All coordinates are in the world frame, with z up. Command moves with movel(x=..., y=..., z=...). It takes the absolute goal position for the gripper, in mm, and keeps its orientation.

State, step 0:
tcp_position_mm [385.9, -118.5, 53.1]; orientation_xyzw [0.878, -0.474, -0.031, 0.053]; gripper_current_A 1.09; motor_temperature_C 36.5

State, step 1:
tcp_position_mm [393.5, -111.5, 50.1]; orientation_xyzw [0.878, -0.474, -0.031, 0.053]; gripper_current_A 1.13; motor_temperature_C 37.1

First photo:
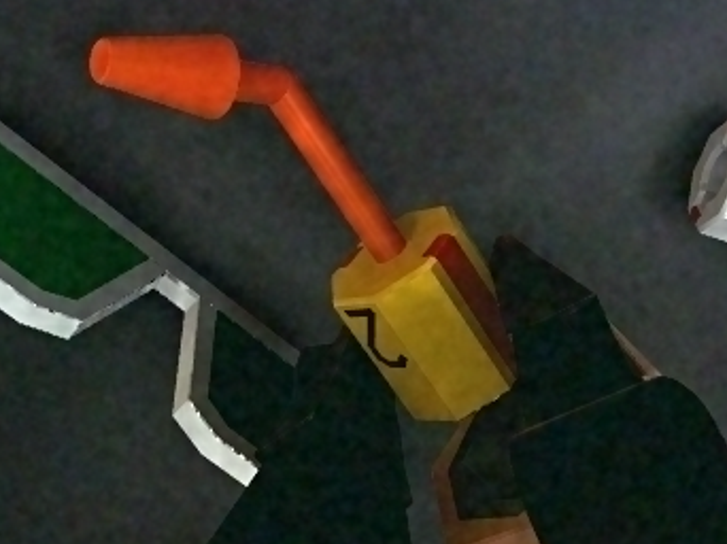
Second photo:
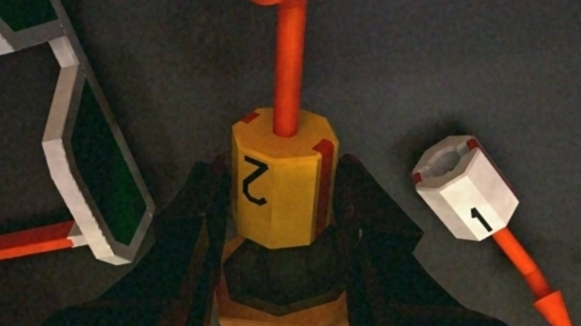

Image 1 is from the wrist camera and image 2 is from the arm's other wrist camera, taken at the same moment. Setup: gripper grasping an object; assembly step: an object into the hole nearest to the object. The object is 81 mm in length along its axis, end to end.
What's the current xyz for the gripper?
[393.5, -111.5, 50.1]
